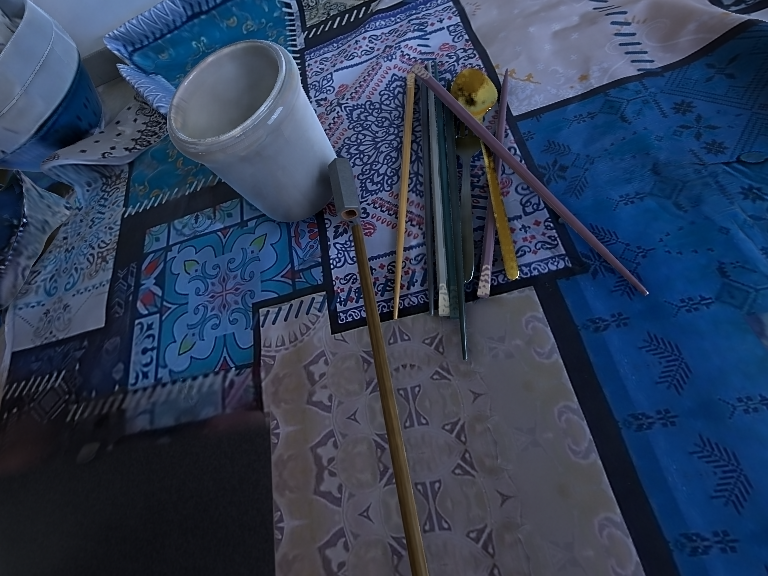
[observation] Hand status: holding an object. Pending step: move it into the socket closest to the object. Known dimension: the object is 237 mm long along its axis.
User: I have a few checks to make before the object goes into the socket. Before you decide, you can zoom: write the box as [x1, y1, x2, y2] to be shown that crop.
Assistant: [300, 160, 400, 260]
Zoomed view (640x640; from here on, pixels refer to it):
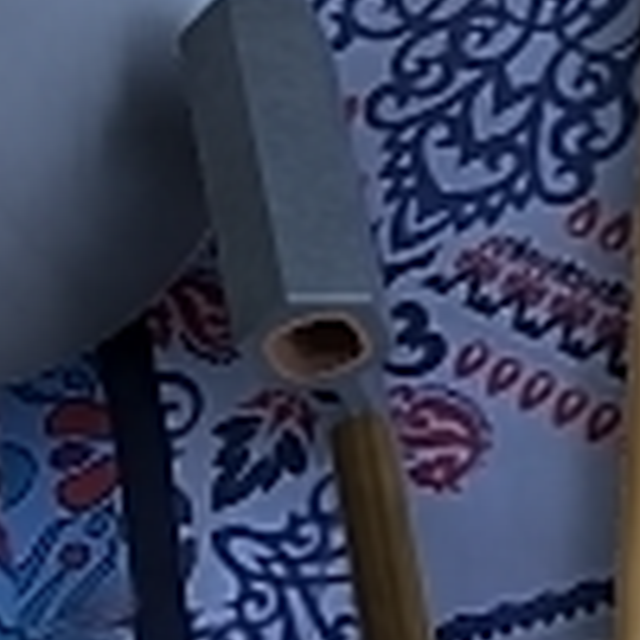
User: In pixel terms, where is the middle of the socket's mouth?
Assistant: (317, 347)
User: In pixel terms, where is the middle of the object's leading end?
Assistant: (360, 432)
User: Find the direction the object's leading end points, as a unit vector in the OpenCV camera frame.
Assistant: [-0.18, -0.84, 0.52]
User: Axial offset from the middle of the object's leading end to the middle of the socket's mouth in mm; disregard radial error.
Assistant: 14.3 mm
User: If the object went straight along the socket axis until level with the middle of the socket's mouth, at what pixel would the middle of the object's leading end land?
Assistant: (338, 324)
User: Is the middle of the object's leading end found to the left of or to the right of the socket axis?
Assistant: Right
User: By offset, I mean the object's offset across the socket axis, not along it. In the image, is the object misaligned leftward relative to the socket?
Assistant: No
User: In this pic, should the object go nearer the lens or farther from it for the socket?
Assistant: Farther
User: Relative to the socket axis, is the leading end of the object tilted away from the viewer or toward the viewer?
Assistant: Away
